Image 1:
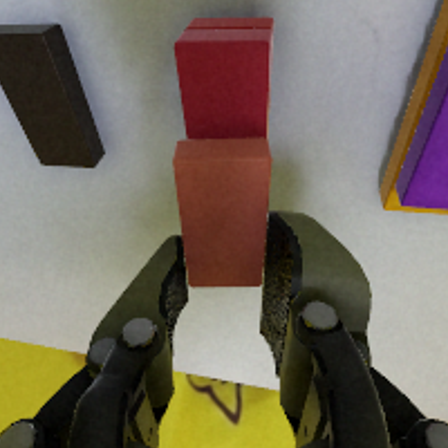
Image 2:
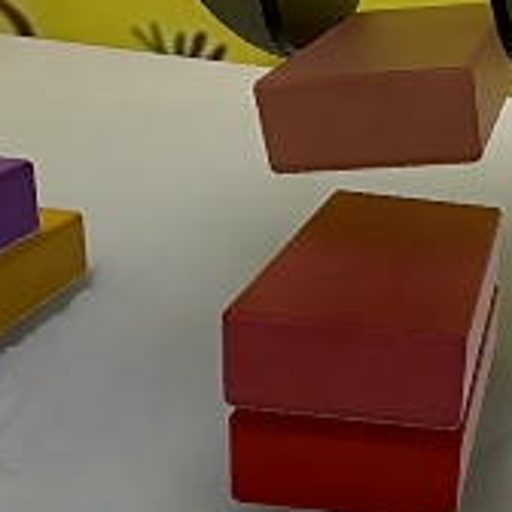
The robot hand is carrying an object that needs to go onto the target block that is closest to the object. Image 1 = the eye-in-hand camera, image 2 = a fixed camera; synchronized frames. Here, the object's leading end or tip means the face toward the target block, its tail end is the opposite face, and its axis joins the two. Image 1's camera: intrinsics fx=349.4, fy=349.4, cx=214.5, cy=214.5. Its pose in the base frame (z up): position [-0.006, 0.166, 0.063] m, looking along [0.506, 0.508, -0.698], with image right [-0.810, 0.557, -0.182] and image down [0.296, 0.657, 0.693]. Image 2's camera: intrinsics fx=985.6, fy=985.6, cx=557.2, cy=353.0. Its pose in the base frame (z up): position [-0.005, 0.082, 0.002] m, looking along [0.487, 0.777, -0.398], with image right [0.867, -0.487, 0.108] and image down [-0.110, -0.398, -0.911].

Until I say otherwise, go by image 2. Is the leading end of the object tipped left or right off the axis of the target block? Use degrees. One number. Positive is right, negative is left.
+11
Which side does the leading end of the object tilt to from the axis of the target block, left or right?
right
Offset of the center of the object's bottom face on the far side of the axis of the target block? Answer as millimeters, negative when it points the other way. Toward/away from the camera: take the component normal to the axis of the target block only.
+24.1
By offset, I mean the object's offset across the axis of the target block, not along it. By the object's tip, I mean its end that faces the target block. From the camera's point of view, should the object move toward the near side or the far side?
Toward the near side.
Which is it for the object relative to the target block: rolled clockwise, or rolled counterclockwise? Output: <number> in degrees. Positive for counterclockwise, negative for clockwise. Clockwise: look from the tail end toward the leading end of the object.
-2
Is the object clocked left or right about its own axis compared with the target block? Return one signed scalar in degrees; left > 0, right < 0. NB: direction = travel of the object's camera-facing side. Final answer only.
+2
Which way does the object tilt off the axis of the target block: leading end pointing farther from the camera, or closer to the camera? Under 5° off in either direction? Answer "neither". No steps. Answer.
neither
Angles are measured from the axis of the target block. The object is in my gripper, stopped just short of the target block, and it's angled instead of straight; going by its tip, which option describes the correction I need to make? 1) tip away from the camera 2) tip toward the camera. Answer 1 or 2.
2
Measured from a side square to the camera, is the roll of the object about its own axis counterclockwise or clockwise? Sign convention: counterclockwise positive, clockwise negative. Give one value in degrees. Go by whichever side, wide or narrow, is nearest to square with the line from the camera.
-12
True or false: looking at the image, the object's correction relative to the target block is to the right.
False
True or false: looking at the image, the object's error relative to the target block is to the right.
True
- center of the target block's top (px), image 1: (224, 131)
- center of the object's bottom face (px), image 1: (223, 210)
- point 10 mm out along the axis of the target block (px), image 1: (220, 147)
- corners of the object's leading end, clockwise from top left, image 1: (175, 138), (268, 136), (259, 264), (190, 265)
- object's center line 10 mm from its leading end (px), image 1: (223, 228)
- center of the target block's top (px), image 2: (387, 248)
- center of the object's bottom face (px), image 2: (413, 115)
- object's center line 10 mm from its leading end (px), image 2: (404, 52)
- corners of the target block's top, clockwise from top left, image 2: (332, 186), (504, 205), (469, 339), (213, 312)
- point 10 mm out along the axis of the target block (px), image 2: (390, 180)
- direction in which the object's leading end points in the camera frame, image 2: [0.07, 0.88, 0.46]
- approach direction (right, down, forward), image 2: [-0.11, 0.91, 0.40]
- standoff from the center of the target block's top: 14.7 mm
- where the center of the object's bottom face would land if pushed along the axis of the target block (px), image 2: (409, 204)
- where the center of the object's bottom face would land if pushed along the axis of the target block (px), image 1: (229, 185)
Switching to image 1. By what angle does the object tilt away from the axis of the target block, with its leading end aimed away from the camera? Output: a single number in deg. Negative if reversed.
+7
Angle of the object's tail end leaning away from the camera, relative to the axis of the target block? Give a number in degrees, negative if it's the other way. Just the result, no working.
-7
